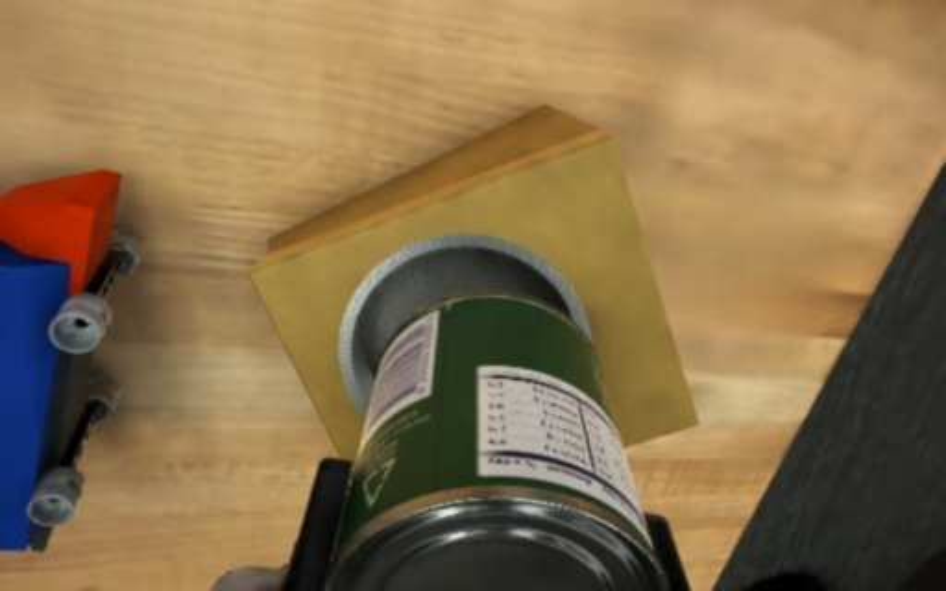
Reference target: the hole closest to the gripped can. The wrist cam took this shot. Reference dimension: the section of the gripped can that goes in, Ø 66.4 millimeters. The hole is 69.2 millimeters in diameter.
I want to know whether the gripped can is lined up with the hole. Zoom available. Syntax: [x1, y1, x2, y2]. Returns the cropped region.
[230, 51, 770, 591]
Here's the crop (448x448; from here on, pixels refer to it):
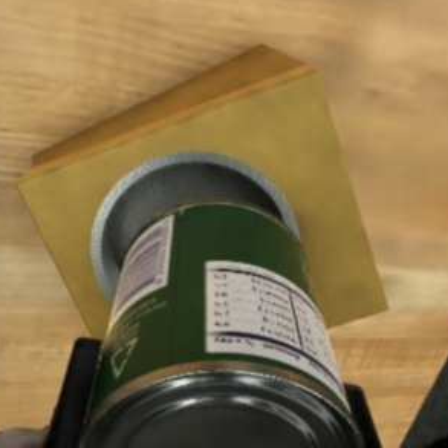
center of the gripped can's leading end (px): x=214, y=280
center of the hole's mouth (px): x=195, y=253
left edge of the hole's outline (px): x=101, y=251
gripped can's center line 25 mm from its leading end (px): x=215, y=328
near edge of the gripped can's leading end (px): x=217, y=197
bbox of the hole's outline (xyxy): [101, 162, 289, 335]
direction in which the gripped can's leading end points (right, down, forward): [0.00, -0.47, 0.88]
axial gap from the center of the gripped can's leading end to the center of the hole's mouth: 8.2 mm
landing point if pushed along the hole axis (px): x=214, y=270

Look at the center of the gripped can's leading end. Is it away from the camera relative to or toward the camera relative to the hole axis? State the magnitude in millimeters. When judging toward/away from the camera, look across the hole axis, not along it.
6.3 mm away

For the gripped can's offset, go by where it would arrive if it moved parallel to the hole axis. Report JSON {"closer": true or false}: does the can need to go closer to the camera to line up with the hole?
{"closer": true}

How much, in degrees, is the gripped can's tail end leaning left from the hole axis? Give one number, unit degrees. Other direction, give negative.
-1

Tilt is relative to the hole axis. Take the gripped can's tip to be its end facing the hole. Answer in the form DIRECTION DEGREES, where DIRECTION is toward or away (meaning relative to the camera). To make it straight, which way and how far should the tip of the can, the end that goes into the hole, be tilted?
away 10

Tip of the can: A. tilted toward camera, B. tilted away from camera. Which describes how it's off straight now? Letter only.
A
